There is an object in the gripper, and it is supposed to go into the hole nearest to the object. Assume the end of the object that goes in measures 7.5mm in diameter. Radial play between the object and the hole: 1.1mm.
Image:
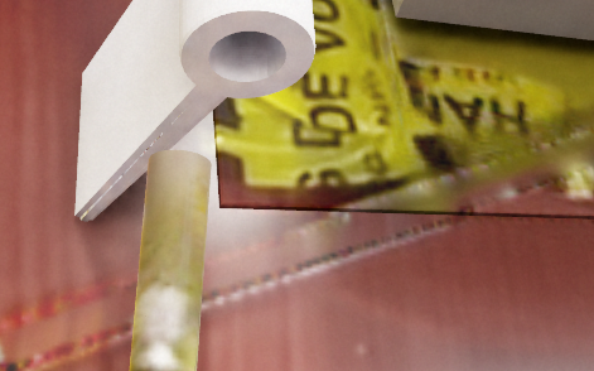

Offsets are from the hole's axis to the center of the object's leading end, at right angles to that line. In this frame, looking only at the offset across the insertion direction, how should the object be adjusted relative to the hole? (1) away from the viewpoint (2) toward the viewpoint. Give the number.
1
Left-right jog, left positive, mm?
-8.4 mm
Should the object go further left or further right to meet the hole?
right
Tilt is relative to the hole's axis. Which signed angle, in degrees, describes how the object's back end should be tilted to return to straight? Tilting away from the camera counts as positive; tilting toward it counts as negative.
-9°
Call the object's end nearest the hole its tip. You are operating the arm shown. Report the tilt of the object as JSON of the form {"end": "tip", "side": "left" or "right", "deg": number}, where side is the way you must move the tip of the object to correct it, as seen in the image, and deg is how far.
{"end": "tip", "side": "left", "deg": 5}
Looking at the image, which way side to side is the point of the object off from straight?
Right
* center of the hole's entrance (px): (247, 57)
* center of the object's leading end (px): (180, 162)
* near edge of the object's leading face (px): (177, 149)
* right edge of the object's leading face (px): (211, 164)
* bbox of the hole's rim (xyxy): [208, 31, 286, 81]
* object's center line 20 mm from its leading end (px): (167, 331)
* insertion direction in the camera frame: [0.00, -0.92, 0.39]
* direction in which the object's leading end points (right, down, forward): [0.07, -0.97, 0.25]
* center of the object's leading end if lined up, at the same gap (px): (252, 166)
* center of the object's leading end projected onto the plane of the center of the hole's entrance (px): (179, 53)
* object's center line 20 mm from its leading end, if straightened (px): (180, 323)
